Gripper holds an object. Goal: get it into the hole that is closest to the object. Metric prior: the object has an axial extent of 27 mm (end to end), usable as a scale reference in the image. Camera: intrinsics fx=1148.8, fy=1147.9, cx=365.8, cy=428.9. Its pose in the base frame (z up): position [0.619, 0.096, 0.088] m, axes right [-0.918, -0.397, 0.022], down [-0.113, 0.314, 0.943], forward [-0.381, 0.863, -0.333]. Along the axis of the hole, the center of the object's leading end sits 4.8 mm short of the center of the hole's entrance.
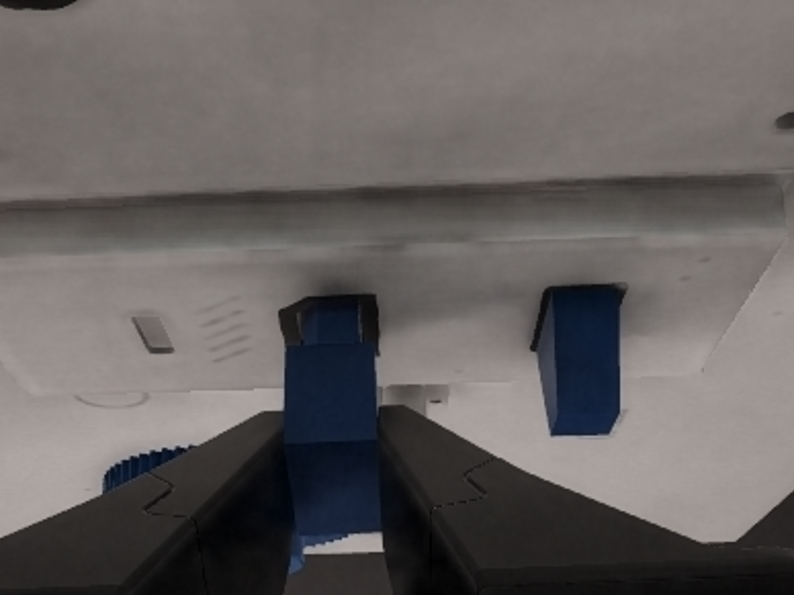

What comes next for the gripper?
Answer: Swing the object's rear end 19° away from the camera, pivoting on its leading end. Shift the object 0.6 mm left and 6.7 mm away from the camera. Then push it straight in.

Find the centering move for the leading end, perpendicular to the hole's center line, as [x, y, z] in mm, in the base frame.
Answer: [-2.0, 6.5, 0.0]

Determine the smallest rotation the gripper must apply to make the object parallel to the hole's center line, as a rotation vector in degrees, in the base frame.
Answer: [-17, -7, 0]

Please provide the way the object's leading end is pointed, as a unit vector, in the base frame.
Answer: [-0.13, 0.30, -0.95]

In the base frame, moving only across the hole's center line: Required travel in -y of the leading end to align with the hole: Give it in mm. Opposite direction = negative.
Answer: -6.5

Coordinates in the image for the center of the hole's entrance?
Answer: (330, 329)

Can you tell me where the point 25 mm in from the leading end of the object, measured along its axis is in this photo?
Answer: (335, 478)

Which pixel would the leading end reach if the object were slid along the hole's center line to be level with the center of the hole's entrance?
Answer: (334, 310)
